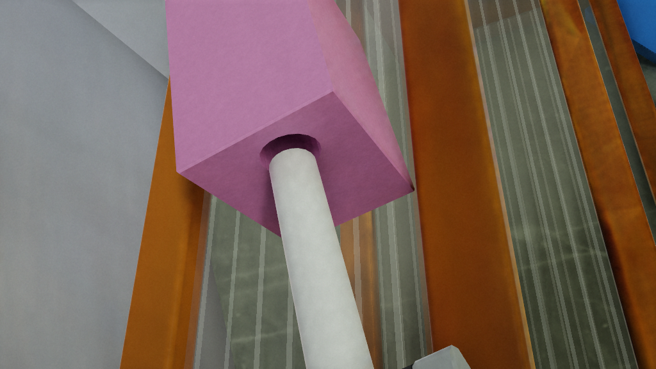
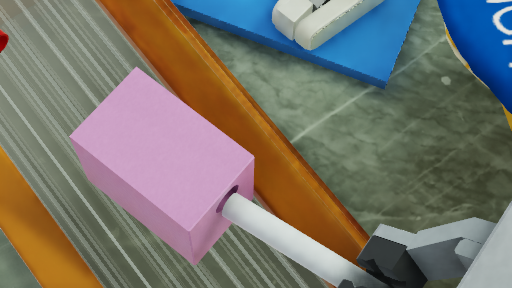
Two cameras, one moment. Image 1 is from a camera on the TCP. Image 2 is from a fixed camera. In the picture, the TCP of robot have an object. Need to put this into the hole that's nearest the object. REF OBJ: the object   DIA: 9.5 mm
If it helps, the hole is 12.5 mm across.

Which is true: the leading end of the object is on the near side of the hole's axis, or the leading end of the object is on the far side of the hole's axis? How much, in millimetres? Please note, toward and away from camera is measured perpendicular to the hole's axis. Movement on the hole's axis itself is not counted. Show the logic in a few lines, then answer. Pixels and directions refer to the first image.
The first image: leading end at (292, 166), hole at (290, 154)
The second image: leading end at (229, 204), hole at (227, 198)
Let g be the gap along the axis, d the offset away from the first image's camera, and s the offset to the right in the first image
s ≈ 0.0 mm
In the first image it looks 2.3 mm out along the axis: 0.8 g + 0.6 d = 2.3
In the second image it looks 1.0 mm across the axis (down is positive): 0.61 d - 0.79 s = 1.0
Solving: g = 1.6 mm, d = 1.6 mm
So: 1.6 mm to the far side

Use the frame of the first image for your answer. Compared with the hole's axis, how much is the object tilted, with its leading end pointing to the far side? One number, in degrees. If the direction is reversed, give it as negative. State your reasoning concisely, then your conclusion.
Leading end at (292, 166)
30 mm back along its center line: (322, 294)
If it were straight, that would be at (323, 307)
The difference has a component of 10.5 px to the near side
At about 2.2 px/mm, that's 10.5 / 2.2 = 4.8 mm
Its back end leans asin(4.8 / 30) = 9° that way, so its leading end points to the far side
So: 9
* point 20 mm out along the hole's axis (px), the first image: (309, 242)
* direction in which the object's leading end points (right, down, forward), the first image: [-0.21, -0.71, 0.67]
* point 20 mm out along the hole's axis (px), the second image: (271, 233)
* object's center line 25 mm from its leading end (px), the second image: (288, 240)
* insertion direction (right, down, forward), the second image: [-0.78, -0.59, 0.23]
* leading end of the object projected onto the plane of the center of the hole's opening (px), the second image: (226, 201)
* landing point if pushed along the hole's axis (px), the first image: (291, 159)

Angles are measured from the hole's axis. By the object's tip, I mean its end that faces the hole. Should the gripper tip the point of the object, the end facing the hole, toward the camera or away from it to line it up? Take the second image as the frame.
Toward the camera

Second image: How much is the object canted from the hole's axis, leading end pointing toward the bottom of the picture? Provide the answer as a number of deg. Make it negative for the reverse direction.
6

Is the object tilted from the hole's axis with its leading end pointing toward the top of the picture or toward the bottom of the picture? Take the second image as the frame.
down

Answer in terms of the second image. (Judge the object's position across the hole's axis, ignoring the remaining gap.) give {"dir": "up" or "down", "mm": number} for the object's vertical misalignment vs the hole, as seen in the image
{"dir": "down", "mm": 1.0}

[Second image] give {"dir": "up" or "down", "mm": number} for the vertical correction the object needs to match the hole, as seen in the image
{"dir": "up", "mm": 1.0}
